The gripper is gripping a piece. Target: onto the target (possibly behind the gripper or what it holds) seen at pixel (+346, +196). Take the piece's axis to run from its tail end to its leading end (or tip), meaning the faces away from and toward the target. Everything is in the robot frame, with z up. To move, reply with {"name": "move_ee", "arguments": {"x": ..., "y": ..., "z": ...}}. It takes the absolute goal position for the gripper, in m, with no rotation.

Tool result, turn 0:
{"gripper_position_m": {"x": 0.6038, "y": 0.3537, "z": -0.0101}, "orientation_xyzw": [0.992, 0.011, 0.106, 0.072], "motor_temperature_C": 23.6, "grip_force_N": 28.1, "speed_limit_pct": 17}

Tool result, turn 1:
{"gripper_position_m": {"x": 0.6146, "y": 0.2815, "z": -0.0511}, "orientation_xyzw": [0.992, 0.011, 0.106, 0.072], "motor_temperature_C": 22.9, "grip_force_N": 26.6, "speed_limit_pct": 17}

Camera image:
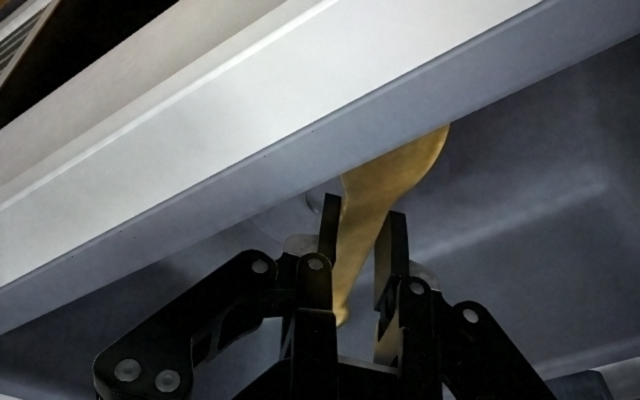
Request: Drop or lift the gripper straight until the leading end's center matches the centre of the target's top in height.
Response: {"name": "move_ee", "arguments": {"x": 0.6146, "y": 0.2815, "z": -0.0637}}
